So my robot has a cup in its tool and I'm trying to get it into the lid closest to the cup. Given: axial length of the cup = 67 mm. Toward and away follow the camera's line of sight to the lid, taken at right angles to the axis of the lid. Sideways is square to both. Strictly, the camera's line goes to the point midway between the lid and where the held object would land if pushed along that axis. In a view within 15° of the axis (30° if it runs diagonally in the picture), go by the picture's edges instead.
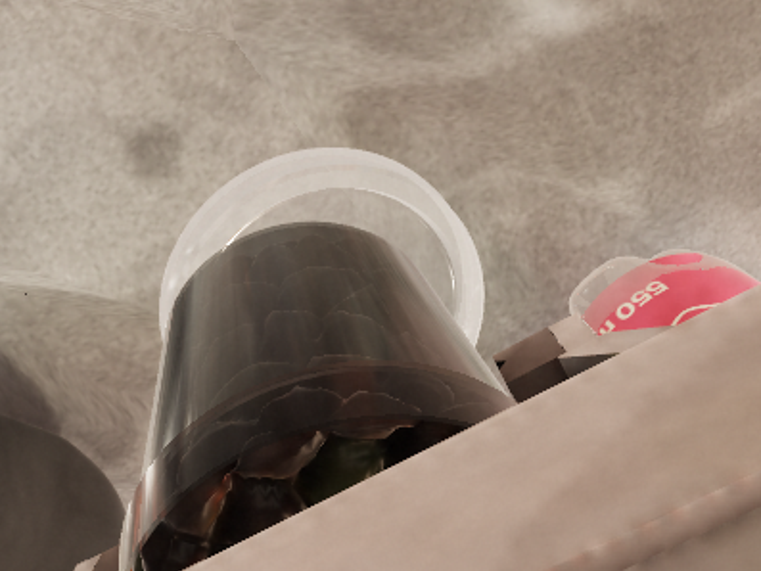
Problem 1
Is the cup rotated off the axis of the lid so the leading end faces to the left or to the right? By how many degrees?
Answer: 9 degrees right
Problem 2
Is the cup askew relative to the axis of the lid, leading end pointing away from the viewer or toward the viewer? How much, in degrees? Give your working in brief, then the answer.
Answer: Leading end at [302, 340]
30 mm back along its center line: [325, 440]
If it were straight, that would be at [346, 418]
The difference has a component of 9.0 px away from the viewer
At about 5.15 px/mm, that's 9.0 / 5.15 = 1.7 mm
Its tail end leans asin(1.7 / 30) = 3° that way, so its leading end points toward the viewer
=> 3 degrees toward
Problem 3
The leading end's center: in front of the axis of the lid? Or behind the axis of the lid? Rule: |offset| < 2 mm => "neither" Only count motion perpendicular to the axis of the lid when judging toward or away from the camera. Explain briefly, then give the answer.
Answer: Leading end at [302, 340], lid at [332, 324]
Gap along the axis ≈ 24.1 mm
Pushed straight in, it lands at [273, 290]
Its miss has a component of 59.4 px toward the viewer
Scale that way ≈ 4.26 px/mm
Offset = 59.4 / 4.26 = 13.9 mm
=> in front
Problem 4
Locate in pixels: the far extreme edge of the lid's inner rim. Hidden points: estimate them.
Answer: [392, 424]
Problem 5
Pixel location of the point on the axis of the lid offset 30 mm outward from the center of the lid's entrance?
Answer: [375, 390]
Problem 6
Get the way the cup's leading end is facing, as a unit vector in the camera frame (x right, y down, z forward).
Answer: [-0.13, -0.53, 0.84]
